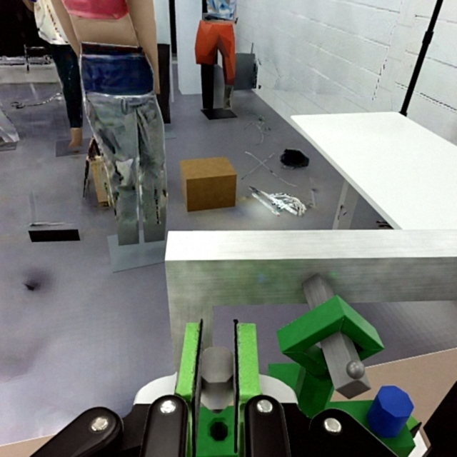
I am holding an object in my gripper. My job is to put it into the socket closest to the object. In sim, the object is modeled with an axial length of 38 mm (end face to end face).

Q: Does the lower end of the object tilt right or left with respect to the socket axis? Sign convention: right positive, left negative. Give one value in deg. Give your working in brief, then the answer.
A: Lower end at (216, 410)
30 mm back along its center line: (216, 374)
If it were straight, that would be at (217, 372)
The difference has a component of 0.8 px left
At about 2.44 px/mm, that's 0.8 / 2.44 = 0.3 mm
Its rear end leans asin(0.3 / 30) = 1° that way, so its lower end points right
Answer: 1
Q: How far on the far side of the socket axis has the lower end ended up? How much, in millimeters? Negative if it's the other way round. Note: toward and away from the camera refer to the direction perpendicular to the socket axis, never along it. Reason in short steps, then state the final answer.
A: Lower end at (216, 410), socket at (219, 429)
Gap along the axis ≈ 21.5 mm
Pushed straight in, it lands at (215, 432)
Its miss has a component of 3.3 px closer to the camera
Scale that way ≈ 2.1 px/mm
Offset = 3.3 / 2.1 = 1.6 mm
Answer: -1.6
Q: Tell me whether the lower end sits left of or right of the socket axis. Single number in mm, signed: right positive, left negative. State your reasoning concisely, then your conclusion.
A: Lower end at (216, 410), socket at (219, 429)
Gap along the axis ≈ 21.5 mm
Pushed straight in, it lands at (215, 432)
Its miss has a component of 3.6 px left
Scale that way ≈ 2.02 px/mm
Offset = 3.6 / 2.02 = 1.8 mm
Answer: -1.8
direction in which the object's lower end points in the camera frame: [-0.02, 0.79, 0.61]
